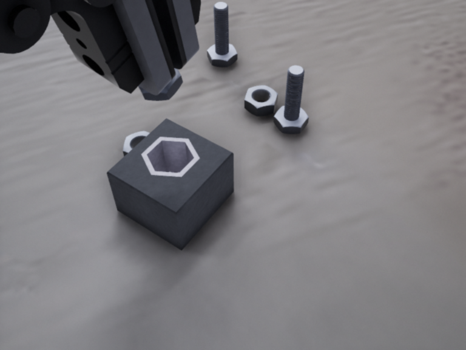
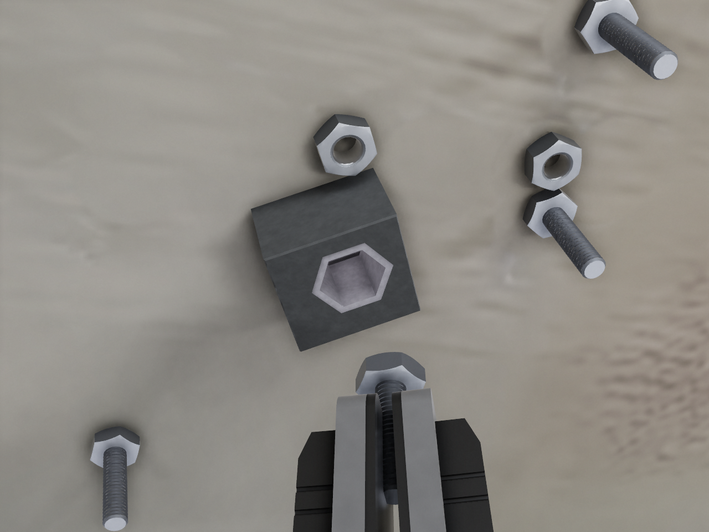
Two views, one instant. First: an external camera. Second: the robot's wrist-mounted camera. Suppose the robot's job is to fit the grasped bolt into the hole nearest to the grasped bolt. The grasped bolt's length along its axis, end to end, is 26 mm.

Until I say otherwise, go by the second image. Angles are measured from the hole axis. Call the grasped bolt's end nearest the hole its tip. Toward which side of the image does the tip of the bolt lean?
Right
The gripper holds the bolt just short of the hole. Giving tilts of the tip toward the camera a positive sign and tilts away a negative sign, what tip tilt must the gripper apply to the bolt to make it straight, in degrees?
-4°
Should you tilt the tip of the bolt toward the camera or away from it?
away
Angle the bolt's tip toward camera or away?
away
